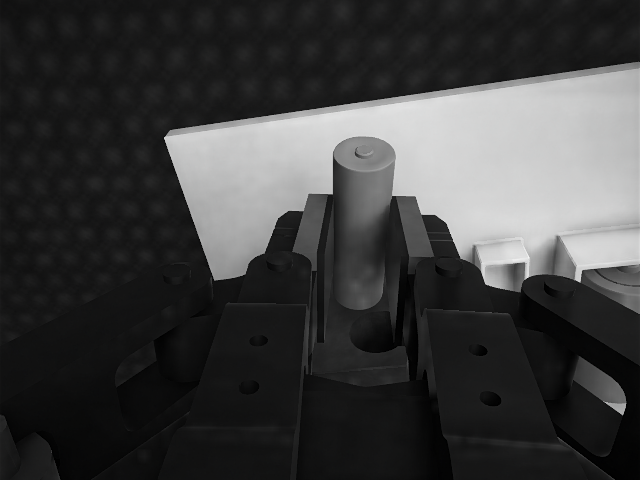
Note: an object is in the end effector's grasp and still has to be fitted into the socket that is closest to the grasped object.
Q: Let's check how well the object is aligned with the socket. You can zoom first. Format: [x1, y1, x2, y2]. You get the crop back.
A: [180, 70, 520, 410]
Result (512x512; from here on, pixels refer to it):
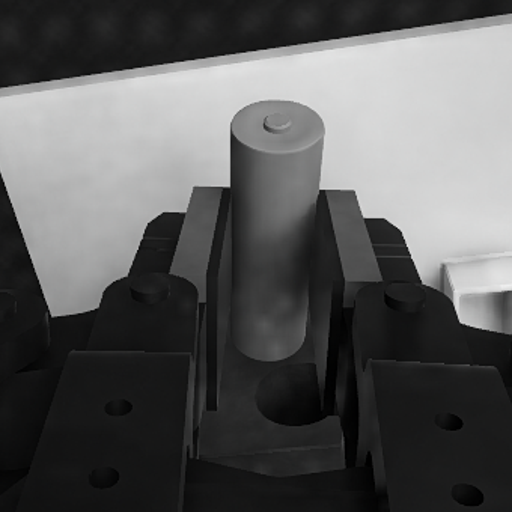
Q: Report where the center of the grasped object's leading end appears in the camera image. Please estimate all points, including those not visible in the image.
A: (267, 334)
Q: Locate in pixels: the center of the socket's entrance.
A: (298, 392)
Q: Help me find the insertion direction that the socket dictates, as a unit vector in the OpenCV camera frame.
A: [0.17, 0.82, 0.54]
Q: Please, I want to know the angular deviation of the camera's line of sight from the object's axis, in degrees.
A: 42°
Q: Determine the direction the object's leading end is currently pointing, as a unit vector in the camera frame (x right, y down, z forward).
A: [0.02, 0.73, 0.68]
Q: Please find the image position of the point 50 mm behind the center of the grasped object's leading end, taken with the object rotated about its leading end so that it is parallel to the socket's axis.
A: (226, 104)
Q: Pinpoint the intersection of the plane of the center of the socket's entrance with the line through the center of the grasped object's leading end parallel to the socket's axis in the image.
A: (273, 371)
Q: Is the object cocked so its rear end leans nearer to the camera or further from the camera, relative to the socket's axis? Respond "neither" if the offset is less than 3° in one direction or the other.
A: nearer
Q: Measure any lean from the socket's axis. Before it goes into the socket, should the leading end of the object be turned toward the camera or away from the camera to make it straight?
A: toward
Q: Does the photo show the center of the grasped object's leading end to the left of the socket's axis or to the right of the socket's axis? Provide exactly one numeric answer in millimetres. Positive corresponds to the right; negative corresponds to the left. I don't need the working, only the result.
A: -4.2
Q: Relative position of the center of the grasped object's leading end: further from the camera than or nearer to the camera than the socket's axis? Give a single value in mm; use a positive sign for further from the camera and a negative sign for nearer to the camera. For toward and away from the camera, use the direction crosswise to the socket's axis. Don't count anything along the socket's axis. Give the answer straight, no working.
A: 7.4
